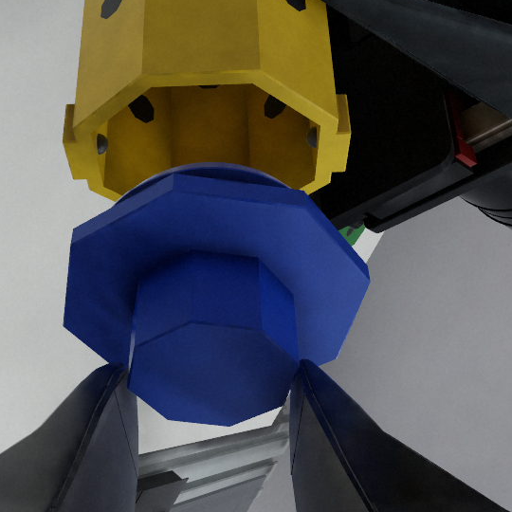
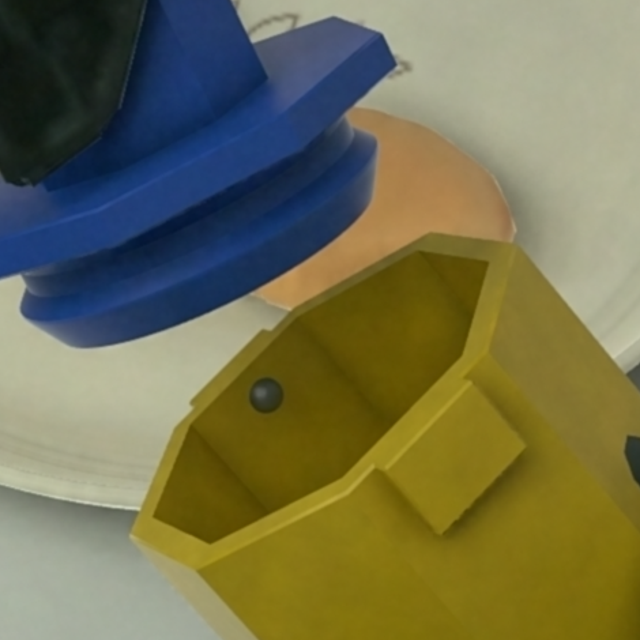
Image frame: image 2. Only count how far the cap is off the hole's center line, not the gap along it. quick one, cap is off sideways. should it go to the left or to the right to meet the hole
to the left
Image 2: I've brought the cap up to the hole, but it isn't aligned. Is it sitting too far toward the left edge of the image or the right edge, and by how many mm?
The right edge, 0.8 mm
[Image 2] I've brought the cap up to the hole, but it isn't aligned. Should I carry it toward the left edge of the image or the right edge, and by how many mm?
The left edge, 0.8 mm
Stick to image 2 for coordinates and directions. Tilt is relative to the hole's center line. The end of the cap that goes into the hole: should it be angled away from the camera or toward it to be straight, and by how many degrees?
Away from the camera, 3°
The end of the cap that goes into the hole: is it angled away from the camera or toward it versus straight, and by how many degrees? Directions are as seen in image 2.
Toward the camera, 3°
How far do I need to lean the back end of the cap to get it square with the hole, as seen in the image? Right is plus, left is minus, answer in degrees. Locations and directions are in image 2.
-14°
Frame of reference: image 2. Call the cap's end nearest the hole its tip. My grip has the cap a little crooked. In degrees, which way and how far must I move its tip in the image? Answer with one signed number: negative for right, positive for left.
-14°
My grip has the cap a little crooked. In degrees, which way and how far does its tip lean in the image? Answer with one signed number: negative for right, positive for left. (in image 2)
14°
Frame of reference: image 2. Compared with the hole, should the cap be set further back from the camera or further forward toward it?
Further back
